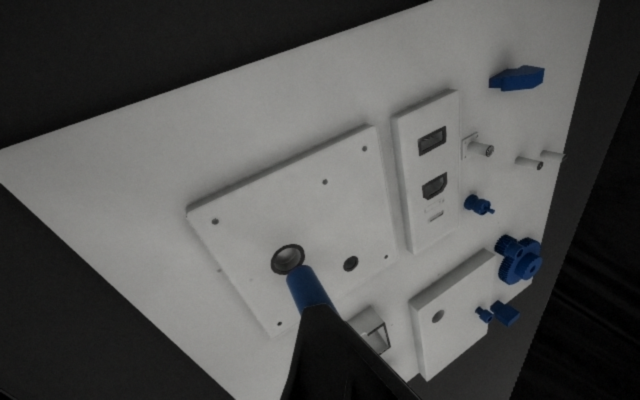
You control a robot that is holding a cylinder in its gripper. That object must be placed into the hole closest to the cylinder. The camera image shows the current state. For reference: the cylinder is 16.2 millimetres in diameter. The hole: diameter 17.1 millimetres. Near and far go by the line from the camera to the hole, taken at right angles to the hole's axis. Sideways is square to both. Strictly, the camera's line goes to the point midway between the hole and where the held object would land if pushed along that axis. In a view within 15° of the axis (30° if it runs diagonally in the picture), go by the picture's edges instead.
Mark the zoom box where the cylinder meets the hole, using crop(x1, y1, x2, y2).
crop(250, 240, 350, 340)
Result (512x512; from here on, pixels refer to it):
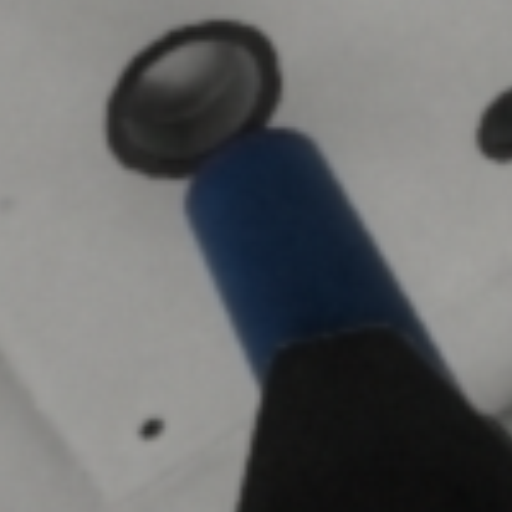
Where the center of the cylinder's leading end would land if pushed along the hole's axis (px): (203, 99)
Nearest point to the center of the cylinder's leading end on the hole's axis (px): (246, 190)
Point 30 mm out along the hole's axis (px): (296, 273)
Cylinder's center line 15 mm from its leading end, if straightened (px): (311, 280)
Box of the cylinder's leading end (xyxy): [183, 124, 323, 246]
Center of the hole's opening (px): (195, 102)
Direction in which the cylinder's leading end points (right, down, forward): [-0.39, -0.40, 0.83]
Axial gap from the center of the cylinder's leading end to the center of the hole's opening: 16.6 mm
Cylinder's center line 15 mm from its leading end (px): (305, 284)
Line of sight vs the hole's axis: 41.0 deg

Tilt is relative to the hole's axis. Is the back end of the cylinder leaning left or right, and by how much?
Left, 2.7°

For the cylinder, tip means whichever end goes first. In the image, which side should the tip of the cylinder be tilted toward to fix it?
Left
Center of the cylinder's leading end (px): (255, 186)
